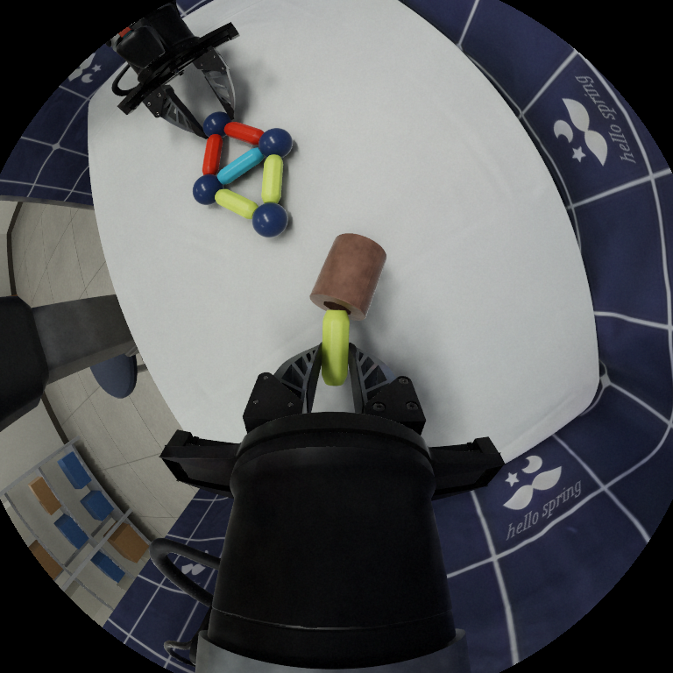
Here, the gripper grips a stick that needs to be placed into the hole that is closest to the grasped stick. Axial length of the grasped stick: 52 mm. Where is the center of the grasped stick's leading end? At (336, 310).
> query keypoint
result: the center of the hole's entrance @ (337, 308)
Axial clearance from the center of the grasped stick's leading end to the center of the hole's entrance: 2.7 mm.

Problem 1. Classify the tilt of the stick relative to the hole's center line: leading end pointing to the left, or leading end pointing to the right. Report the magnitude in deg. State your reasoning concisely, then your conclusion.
Leading end at (336, 310)
50 mm back along its center line: (334, 380)
If it were straight, that would be at (309, 378)
The difference has a component of 24.7 px to the right
At about 1.46 px/mm, that's 24.7 / 1.46 = 16.9 mm
Its back end leans asin(16.9 / 50) = 20° that way, so its leading end points to the left
=> Left, 20°
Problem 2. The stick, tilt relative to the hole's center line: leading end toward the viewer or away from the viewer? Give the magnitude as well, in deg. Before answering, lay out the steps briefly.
If it were straight, the stick would be seen about 75° from end-on
It's seen about 90° from end-on
Its back end leans 90 - 75 = 15° away from the viewer, so its leading end points toward the viewer
=> Toward, 15°
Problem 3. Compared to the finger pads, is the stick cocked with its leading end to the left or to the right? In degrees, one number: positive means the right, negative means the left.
0
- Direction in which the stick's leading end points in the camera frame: [0.03, -0.99, -0.11]
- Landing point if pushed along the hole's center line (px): (337, 306)
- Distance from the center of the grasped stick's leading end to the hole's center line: 4.5 mm
